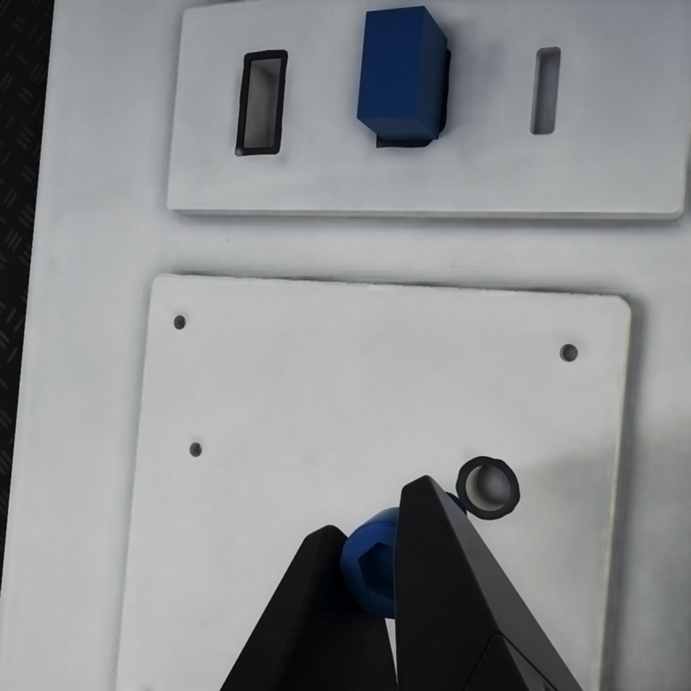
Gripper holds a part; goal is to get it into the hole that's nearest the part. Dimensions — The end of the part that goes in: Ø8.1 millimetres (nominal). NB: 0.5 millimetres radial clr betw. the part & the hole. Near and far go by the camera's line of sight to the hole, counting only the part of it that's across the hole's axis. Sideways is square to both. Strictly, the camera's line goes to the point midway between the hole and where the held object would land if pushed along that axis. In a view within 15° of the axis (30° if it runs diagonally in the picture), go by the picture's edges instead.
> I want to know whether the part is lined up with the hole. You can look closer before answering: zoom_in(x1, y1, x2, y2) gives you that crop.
zoom_in(380, 430, 550, 600)
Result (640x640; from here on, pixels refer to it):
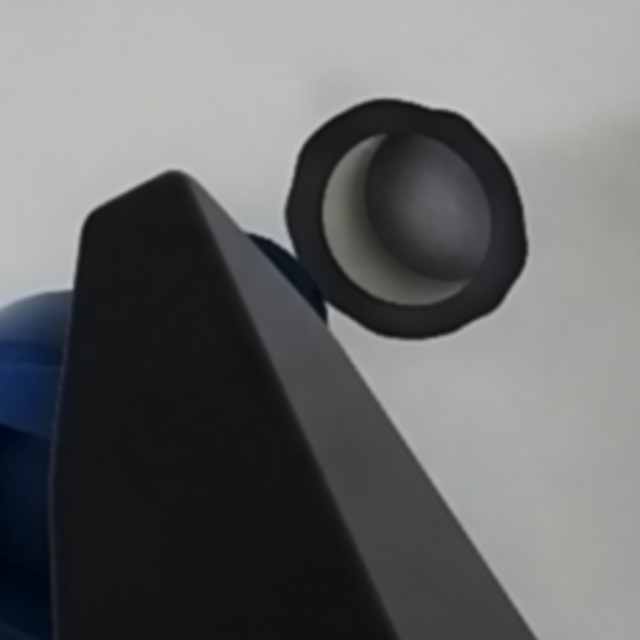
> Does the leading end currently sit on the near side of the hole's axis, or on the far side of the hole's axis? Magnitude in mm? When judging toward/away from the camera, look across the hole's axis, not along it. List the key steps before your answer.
Leading end at (236, 321), hole at (403, 219)
Gap along the axis ≈ 31.7 mm
Pushed straight in, it lands at (411, 226)
Its miss has a component of 3.2 px to the near side
Scale that way ≈ 18.41 px/mm
Offset = 3.2 / 18.41 = 0.2 mm
=> Near side, 0.2 mm
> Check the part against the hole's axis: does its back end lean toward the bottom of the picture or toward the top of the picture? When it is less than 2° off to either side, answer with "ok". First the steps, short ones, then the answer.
Leading end at (236, 321)
20 mm back along its center line: (93, 460)
If it were straight, that would be at (76, 408)
The difference has a component of 53.6 px toward the bottom of the picture
At about 28.53 px/mm, that's 53.6 / 28.53 = 1.9 mm
Its back end leans asin(1.9 / 20) = 5° that way, so its leading end points toward the top of the picture
=> Down
